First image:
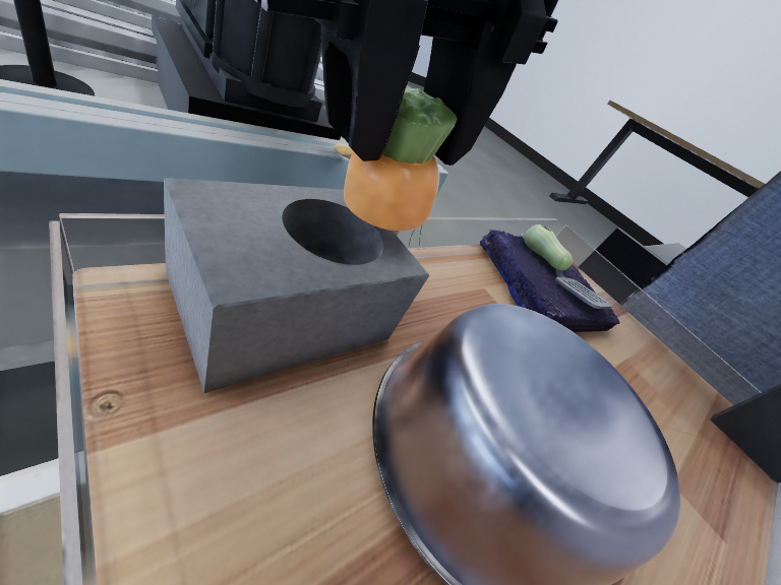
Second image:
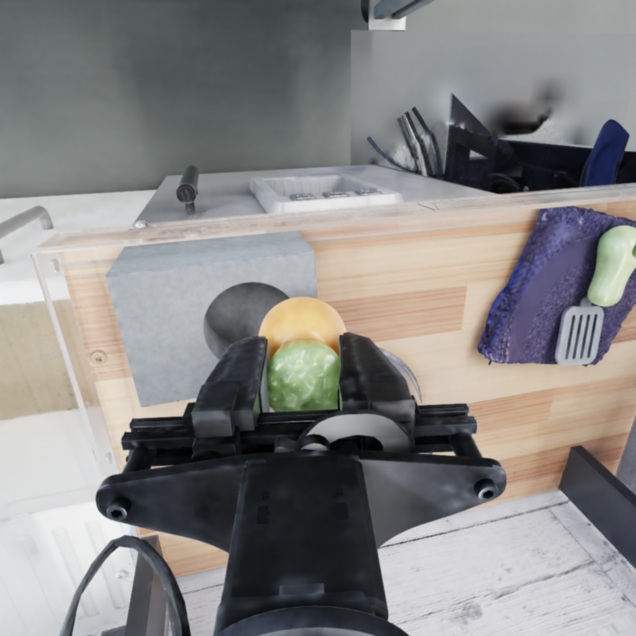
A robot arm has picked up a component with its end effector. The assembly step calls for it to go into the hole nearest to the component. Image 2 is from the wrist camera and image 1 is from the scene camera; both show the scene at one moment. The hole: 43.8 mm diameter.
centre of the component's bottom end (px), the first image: [386, 205]
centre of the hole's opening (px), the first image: [335, 229]
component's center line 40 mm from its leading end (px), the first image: [411, 107]
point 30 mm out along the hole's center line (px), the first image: [358, 163]
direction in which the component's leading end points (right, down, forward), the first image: [-0.23, 0.66, 0.71]
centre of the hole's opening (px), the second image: [252, 327]
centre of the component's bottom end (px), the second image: [302, 336]
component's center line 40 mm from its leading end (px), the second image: [303, 385]
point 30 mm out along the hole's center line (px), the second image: [259, 359]
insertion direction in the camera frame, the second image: [-0.23, -0.40, 0.89]
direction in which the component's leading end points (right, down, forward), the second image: [-0.04, -0.40, 0.92]
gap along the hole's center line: 13.5 mm
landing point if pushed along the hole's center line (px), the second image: [296, 323]
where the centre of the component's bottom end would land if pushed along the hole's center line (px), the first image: [375, 230]

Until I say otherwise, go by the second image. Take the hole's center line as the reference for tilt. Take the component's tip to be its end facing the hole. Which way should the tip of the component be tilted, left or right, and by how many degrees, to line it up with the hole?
Left, 10.5 degrees

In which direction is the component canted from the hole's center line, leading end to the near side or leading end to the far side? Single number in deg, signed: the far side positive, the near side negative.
3.4

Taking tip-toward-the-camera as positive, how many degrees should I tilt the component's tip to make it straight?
3.4 degrees

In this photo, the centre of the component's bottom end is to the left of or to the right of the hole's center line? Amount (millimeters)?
right, 20.0 mm
